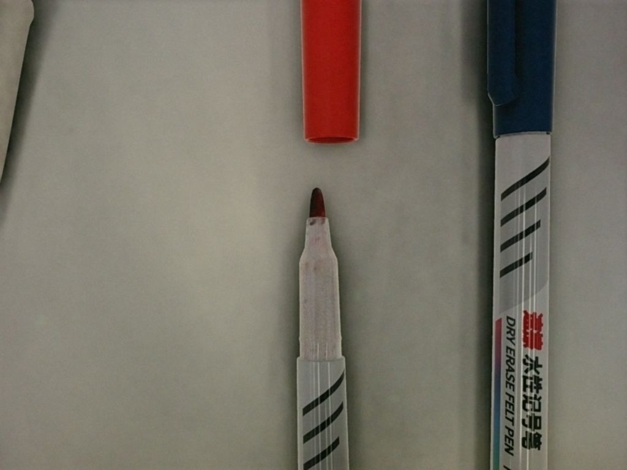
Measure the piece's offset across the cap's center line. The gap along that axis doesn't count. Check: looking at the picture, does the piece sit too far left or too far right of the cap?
Too far left
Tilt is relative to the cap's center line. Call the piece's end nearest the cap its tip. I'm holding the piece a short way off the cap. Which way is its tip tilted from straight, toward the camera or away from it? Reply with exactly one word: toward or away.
away
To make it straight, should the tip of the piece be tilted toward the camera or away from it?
The tip should be tilted 12° toward the camera.
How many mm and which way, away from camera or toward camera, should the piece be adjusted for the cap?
7.9 mm toward the camera.
